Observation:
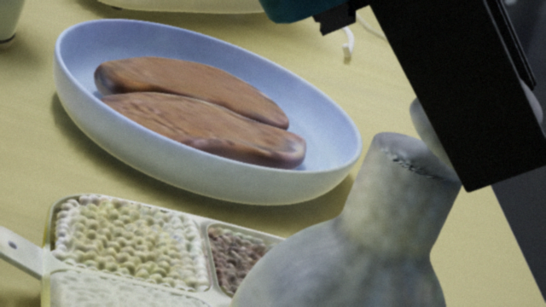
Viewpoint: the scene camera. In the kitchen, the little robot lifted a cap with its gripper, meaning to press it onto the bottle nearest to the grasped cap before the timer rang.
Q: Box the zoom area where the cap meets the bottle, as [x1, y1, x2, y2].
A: [310, 50, 540, 280]
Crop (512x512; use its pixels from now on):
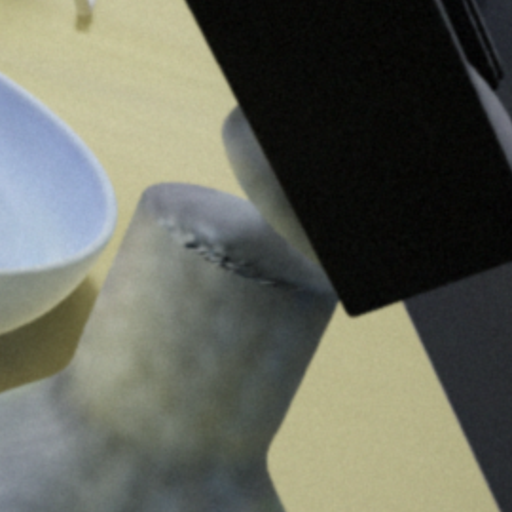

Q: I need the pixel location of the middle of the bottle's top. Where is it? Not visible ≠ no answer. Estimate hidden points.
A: [244, 237]

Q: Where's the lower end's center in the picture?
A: [307, 203]

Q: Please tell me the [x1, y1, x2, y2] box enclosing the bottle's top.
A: [141, 182, 347, 295]

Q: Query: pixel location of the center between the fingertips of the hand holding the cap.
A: [426, 182]

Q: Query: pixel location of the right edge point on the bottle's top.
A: [348, 284]

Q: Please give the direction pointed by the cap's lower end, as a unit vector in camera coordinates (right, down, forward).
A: [-0.58, 0.66, 0.48]

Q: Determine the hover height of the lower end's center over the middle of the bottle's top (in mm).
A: 6 mm

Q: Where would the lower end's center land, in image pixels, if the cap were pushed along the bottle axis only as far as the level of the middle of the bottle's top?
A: [288, 244]

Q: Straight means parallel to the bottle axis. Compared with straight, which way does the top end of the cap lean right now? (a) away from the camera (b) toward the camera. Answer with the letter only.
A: b

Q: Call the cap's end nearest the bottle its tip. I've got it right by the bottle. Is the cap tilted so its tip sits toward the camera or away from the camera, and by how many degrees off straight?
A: Tip away from the camera, 5.6°

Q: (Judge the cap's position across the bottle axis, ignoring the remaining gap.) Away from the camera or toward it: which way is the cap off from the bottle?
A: away

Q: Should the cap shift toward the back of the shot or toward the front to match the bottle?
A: Toward the front

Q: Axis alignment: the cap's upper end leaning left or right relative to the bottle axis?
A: right

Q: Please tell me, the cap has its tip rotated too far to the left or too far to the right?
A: Too far to the left.
